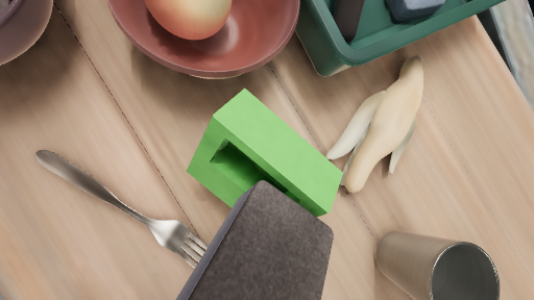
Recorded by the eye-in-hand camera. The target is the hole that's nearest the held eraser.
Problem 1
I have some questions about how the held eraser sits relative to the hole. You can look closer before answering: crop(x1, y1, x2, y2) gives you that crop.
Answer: crop(160, 30, 430, 300)
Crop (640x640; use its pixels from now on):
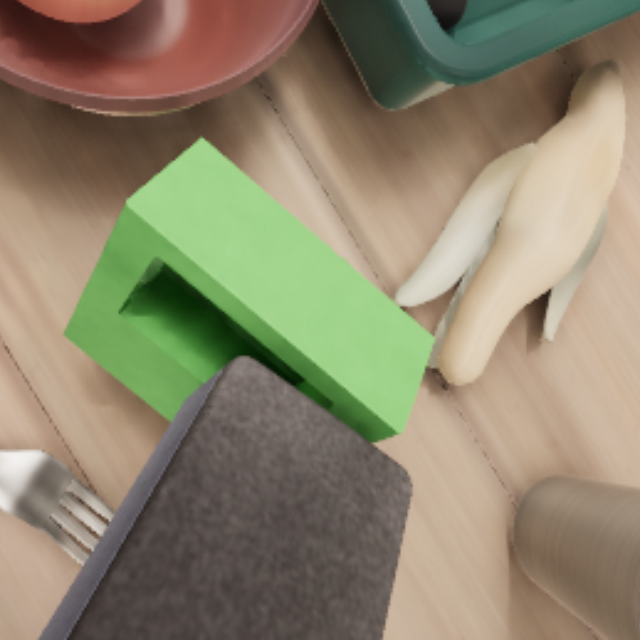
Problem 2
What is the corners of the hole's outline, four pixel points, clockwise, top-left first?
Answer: x=155, y=254, x=336, y=405, x=270, y=437, x=117, y=313
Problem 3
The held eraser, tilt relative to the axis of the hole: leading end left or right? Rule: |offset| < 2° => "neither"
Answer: Left
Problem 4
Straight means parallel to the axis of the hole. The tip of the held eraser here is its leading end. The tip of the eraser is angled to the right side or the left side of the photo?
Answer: It is angled to the left side.
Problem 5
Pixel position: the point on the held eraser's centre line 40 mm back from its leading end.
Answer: x=231, y=598
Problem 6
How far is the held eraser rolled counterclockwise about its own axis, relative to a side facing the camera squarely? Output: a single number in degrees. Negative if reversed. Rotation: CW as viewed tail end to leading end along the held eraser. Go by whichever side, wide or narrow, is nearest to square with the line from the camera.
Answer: -23
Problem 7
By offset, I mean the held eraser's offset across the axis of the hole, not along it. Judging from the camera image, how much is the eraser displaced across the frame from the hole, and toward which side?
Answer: 26 mm toward the right
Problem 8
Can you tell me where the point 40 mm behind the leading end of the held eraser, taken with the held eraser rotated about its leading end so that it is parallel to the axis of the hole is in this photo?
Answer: x=217, y=591
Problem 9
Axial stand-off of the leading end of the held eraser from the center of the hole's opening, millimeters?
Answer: 5 mm
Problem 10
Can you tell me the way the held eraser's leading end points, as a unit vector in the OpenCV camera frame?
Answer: [0.39, -0.64, 0.66]
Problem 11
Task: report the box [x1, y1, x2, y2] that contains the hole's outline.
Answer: [117, 254, 336, 437]
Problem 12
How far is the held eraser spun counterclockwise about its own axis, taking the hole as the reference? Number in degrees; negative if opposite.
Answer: 0
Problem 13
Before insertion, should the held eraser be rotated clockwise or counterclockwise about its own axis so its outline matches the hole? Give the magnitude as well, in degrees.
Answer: 0°
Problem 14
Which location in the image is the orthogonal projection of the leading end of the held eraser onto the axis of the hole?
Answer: x=208, y=369
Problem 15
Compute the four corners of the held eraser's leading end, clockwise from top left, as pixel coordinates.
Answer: x=198, y=390, x=249, y=347, x=414, y=470, x=341, y=493
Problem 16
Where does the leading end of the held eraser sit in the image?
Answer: x=299, y=428
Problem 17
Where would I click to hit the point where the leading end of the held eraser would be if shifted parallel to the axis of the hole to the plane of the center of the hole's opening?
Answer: x=307, y=412
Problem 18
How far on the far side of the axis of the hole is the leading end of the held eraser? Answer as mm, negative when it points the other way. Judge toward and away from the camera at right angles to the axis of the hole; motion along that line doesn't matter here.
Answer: 0
